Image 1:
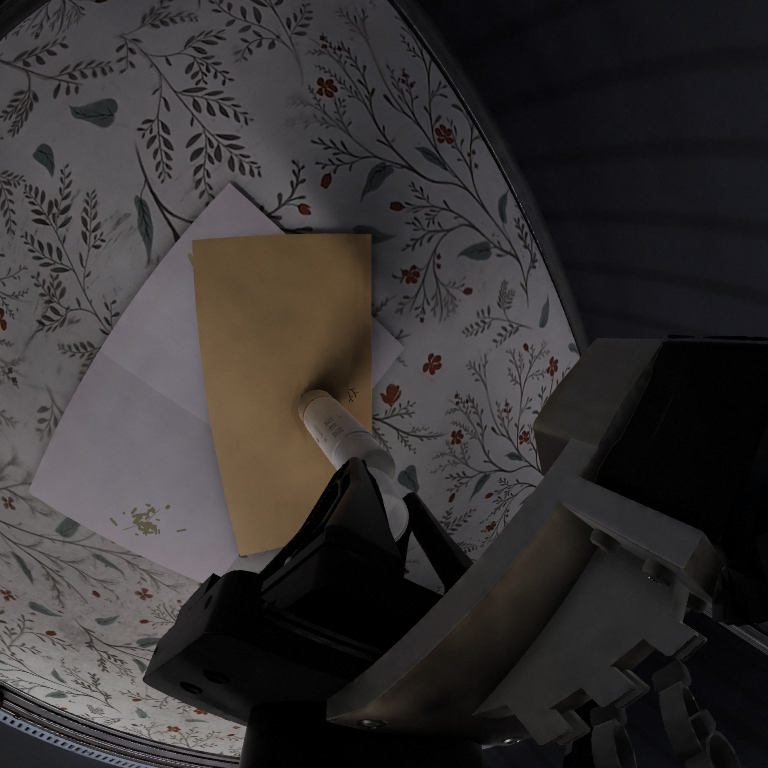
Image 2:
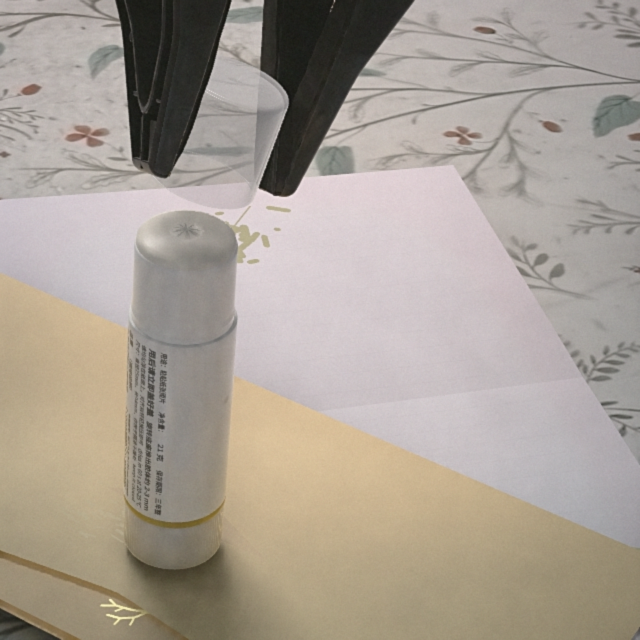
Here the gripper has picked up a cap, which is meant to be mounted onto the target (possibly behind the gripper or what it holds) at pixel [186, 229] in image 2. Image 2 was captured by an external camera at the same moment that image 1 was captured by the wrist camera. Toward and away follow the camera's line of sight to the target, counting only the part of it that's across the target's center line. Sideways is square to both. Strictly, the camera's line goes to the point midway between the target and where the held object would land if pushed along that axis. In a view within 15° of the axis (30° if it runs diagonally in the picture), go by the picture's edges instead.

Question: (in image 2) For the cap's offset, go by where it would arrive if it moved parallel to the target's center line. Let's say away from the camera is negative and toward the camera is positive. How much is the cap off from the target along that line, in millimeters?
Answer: -9.1 mm
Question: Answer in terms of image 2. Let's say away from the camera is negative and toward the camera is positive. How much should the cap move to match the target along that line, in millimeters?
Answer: +9.1 mm
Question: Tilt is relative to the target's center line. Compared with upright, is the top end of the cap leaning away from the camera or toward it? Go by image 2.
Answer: away
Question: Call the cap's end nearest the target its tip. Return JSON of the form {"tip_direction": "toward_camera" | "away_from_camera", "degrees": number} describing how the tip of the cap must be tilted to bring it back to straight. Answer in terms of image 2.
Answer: {"tip_direction": "away_from_camera", "degrees": 6}
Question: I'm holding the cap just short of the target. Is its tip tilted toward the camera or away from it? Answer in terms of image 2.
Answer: Toward the camera.
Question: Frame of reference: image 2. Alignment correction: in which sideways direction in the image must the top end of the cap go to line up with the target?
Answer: Left
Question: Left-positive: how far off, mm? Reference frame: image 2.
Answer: -2.4 mm
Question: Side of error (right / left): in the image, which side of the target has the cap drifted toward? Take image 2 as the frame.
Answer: Right
